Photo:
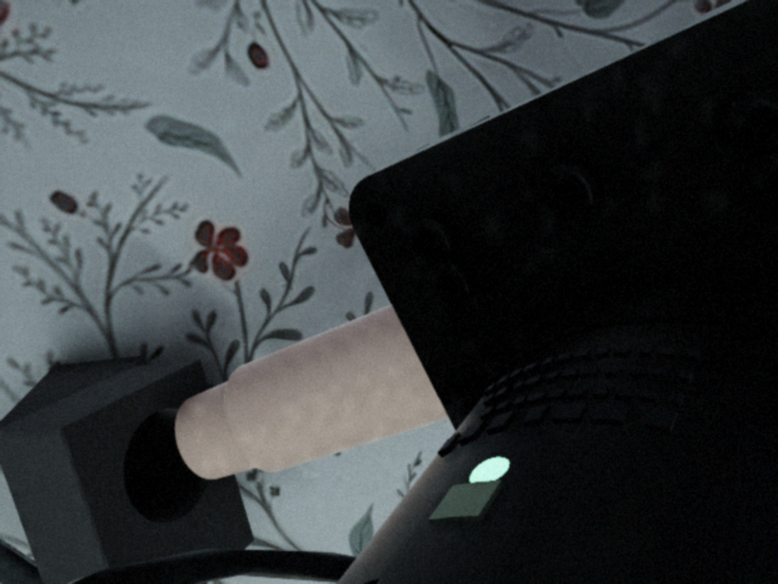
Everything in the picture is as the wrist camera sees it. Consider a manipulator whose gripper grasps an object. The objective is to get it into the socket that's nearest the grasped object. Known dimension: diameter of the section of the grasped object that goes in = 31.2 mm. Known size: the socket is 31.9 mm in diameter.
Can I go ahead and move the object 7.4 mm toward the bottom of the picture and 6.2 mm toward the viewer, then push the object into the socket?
No. Swing the object's rear end 14° toward the bottom of the picture and 5° toward the viewer, pivoting on its leading end. Then make that move, and guide it straight in.
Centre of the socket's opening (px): [169, 464]
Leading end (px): [203, 438]
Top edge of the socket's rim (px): [172, 408]
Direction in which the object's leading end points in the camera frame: [-0.87, 0.35, 0.35]
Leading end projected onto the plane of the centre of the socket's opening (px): [187, 438]
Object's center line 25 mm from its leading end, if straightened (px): [269, 436]
